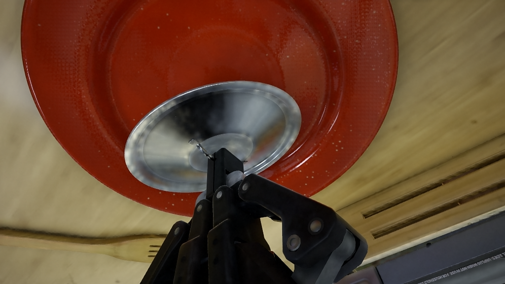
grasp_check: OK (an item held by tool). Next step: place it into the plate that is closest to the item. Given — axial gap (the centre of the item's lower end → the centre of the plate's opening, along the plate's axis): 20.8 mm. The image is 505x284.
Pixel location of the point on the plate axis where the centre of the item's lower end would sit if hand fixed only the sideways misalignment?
(221, 128)
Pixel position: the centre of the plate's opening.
(222, 112)
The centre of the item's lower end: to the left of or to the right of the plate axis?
left
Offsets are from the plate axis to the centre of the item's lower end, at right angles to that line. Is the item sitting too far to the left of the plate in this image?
Yes
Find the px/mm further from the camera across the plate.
1.2
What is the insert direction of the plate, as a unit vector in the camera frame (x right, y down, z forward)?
[-0.07, -0.61, 0.79]
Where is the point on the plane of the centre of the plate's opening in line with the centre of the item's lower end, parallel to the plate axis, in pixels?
(219, 126)
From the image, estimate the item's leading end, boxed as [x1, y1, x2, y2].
[135, 84, 289, 183]
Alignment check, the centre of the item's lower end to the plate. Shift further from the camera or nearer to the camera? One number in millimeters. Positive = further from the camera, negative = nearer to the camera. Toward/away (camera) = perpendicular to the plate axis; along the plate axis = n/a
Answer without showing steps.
-13
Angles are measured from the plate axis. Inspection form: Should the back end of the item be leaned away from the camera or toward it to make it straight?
The back end should be leaned 16.2° toward the camera.
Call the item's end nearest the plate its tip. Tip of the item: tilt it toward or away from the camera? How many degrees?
Away, 16.2°
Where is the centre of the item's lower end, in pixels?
(218, 143)
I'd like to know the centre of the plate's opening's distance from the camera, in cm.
20.6 cm
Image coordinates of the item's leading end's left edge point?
(137, 159)
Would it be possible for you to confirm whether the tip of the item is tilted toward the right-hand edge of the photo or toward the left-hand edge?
It is tilted toward the left-hand edge.
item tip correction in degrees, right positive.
16.3
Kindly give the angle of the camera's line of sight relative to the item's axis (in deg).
55.8°
